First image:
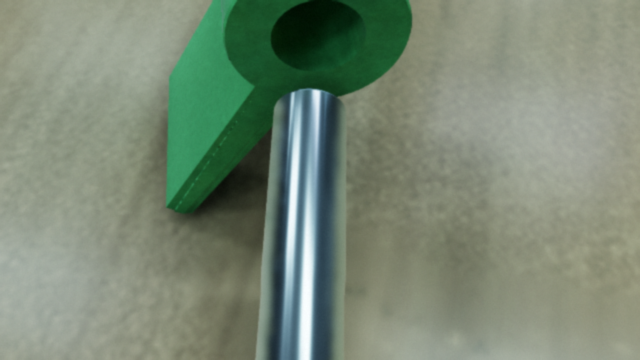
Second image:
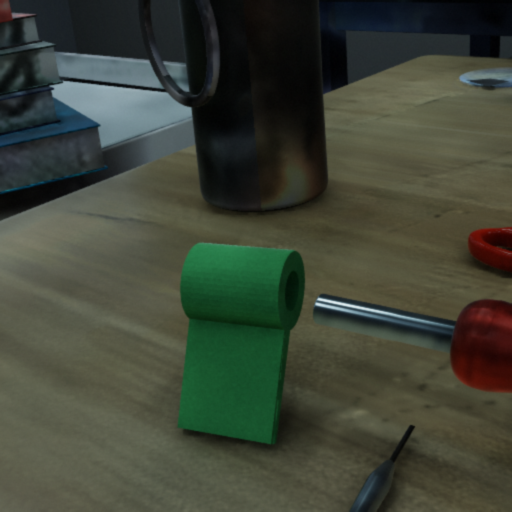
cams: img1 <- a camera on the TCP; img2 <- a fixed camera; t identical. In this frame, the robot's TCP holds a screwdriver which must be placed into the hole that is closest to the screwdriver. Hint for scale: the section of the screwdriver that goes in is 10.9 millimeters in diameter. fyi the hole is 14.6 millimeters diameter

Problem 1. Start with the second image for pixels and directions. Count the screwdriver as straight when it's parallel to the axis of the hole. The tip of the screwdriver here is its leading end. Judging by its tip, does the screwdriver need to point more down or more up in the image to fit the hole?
down
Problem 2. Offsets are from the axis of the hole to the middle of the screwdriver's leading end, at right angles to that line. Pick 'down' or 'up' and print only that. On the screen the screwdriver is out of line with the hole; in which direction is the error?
down
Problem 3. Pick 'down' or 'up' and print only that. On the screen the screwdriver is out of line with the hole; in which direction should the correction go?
up
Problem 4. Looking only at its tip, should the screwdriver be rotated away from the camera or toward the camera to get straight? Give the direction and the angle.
Toward the camera, 5°
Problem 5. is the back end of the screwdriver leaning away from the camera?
no
